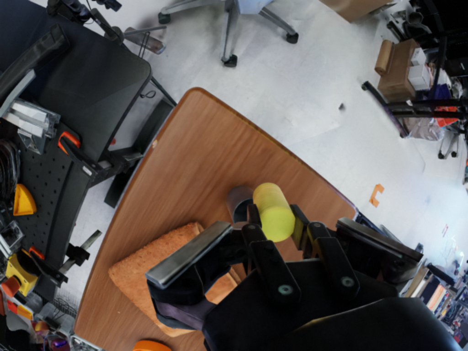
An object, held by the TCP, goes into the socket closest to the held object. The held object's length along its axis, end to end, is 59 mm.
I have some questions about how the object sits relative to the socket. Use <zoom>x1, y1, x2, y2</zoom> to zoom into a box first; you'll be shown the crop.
<zoom>190, 110, 340, 260</zoom>
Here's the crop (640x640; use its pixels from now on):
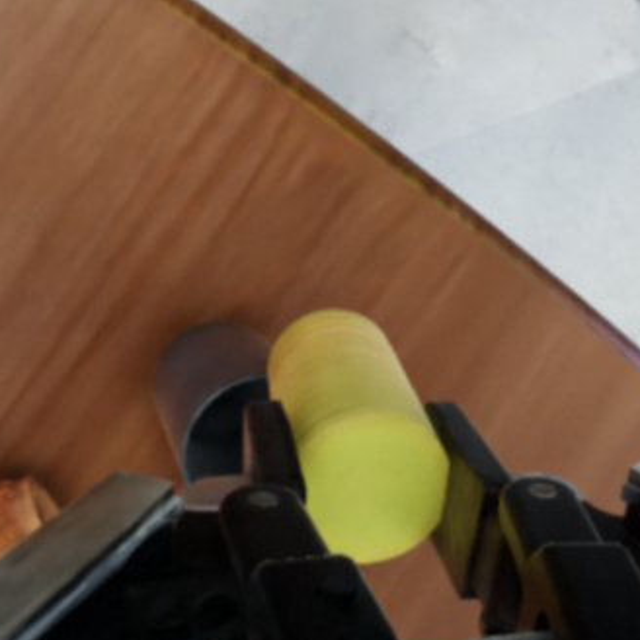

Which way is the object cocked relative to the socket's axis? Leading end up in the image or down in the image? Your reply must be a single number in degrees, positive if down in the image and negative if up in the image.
-5

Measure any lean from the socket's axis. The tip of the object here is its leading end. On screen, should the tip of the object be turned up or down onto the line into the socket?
down

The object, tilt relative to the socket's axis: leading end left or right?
right

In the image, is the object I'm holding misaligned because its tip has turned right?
Yes

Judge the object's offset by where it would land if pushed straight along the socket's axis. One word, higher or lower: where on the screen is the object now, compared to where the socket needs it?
higher

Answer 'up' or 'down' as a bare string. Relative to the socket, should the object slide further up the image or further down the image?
down
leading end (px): [330, 369]
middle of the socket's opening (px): [263, 453]
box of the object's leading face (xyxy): [267, 308, 393, 427]
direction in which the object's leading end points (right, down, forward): [0.04, -0.26, 0.96]
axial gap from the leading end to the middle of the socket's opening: 21.4 mm
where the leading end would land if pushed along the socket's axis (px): [304, 346]
